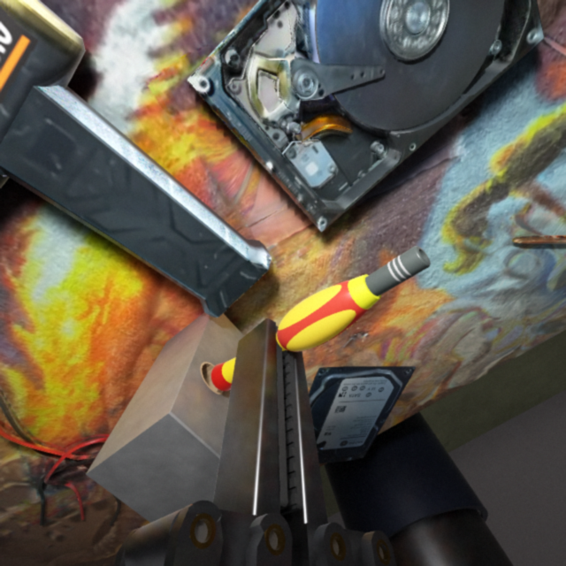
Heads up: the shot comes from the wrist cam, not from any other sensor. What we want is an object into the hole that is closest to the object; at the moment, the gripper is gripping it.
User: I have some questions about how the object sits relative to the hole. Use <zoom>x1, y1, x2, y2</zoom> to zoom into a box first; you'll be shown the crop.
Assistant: <zoom>160, 330, 260, 430</zoom>
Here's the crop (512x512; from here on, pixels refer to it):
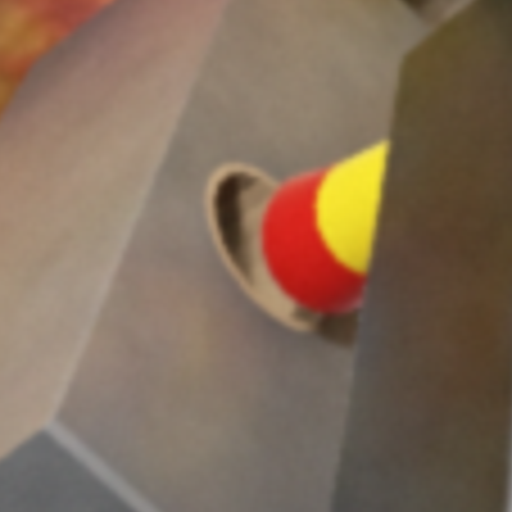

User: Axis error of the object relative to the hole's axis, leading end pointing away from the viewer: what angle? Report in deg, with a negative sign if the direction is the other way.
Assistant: +26

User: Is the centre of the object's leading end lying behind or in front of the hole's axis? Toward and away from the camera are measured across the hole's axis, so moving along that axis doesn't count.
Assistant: in front

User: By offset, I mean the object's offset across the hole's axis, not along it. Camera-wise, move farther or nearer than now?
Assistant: Farther

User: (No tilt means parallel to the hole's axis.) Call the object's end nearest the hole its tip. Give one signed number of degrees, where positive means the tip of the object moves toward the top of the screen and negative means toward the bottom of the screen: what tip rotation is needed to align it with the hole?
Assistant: -3

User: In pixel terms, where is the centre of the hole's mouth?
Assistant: [274, 245]

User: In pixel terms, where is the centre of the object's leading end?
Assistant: [314, 248]

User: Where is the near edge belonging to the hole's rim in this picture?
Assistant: [238, 271]

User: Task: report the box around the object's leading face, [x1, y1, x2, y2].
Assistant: [253, 181, 373, 317]

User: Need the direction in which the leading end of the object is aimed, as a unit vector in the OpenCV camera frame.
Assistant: [-0.64, 0.49, 0.59]

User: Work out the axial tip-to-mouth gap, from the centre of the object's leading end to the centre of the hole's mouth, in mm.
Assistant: 5 mm

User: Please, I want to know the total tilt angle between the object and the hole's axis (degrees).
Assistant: 27 degrees
